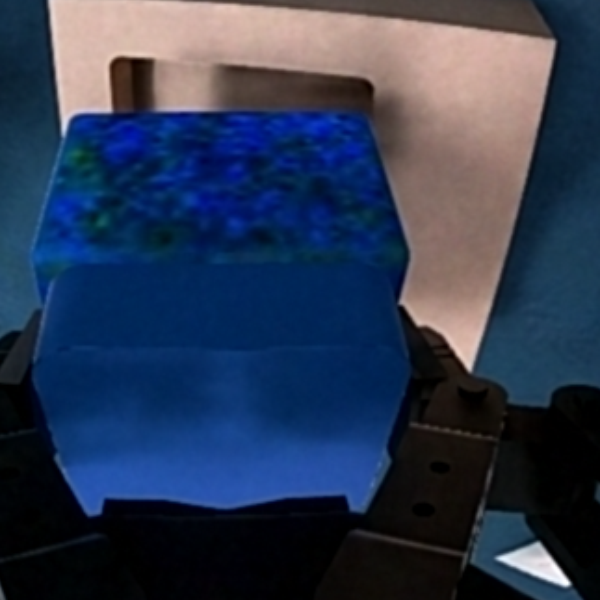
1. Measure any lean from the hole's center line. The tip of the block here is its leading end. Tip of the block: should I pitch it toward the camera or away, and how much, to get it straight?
Away, 2.4°

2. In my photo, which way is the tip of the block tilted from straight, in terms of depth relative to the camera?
Toward the camera

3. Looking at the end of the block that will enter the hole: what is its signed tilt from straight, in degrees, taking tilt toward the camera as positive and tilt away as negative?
2.4°

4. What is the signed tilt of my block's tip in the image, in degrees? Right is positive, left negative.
-14.5°
